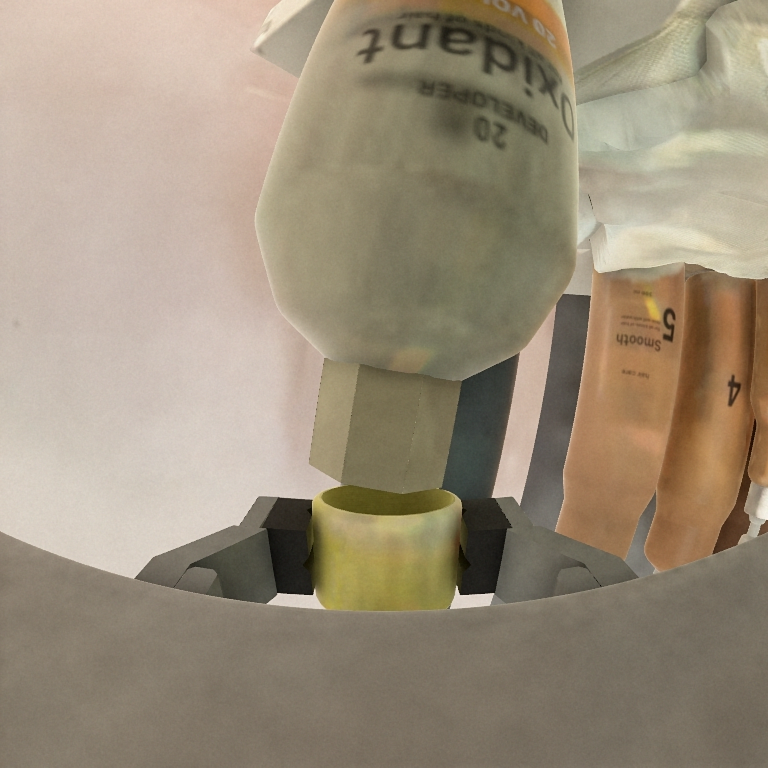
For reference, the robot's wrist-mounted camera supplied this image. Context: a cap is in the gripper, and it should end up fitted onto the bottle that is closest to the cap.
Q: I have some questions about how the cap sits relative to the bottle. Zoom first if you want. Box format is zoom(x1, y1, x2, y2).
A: zoom(250, 390, 530, 670)
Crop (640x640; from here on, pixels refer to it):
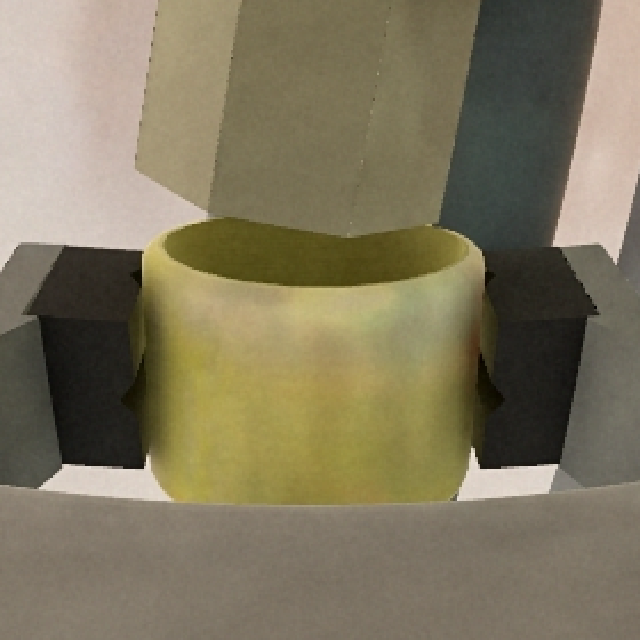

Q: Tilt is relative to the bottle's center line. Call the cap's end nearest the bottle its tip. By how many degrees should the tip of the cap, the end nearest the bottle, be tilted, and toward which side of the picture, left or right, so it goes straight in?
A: 9° to the right

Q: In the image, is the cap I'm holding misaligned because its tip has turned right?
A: No

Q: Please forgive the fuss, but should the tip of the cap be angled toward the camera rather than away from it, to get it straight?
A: Yes

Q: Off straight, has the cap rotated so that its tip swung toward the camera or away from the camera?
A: Away from the camera

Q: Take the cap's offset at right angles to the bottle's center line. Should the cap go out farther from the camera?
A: No

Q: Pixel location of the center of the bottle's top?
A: [289, 181]

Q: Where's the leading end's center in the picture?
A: [313, 243]

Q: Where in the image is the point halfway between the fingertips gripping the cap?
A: [310, 303]

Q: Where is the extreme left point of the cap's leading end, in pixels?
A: [145, 237]

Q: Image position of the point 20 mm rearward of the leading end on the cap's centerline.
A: [310, 423]

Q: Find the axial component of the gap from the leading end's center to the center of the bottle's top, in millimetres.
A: 7.5 mm

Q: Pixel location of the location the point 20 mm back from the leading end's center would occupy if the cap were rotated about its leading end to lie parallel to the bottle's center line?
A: [282, 413]

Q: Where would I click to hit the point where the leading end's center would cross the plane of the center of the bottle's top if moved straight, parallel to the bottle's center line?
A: [326, 172]
